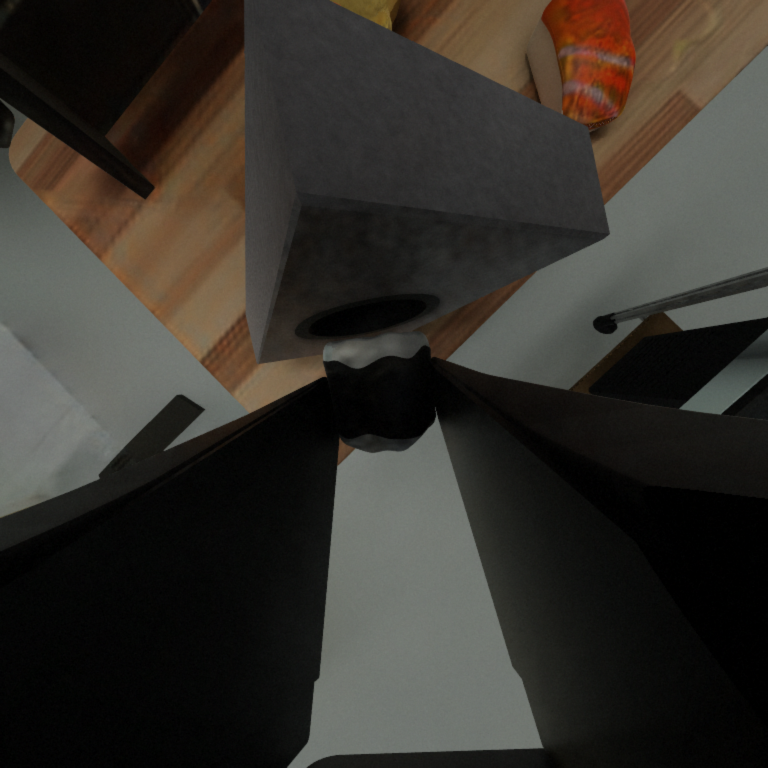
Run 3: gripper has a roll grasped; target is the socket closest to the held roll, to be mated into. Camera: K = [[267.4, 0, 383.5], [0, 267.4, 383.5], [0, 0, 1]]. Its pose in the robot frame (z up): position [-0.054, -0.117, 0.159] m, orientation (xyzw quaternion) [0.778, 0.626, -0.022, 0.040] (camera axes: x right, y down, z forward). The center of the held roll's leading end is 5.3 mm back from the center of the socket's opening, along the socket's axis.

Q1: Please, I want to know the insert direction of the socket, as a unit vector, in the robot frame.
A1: [-1.00, 0.00, 0.00]

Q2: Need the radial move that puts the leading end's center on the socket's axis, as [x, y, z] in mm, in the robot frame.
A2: [0.0, -0.7, -0.8]

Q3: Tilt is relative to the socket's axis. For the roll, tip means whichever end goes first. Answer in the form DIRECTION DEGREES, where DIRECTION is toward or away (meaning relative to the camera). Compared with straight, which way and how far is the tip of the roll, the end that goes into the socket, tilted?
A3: toward 5

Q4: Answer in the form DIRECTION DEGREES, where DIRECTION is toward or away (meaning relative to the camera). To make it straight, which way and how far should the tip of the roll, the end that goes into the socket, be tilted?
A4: away 5

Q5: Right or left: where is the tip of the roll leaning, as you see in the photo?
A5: right

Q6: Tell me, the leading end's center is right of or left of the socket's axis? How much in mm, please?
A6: right, 0.6 mm

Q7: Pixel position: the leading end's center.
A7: (373, 336)

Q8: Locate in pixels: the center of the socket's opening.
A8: (368, 320)

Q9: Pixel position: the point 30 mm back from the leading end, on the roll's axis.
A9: (386, 427)

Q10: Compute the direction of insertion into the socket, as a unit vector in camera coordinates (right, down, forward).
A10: [-0.22, -0.98, -0.02]

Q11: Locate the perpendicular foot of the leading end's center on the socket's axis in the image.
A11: (371, 337)

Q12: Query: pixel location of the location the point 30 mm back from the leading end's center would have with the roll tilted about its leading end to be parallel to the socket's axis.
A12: (393, 428)

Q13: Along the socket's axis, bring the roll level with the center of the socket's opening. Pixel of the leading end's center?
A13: (369, 319)
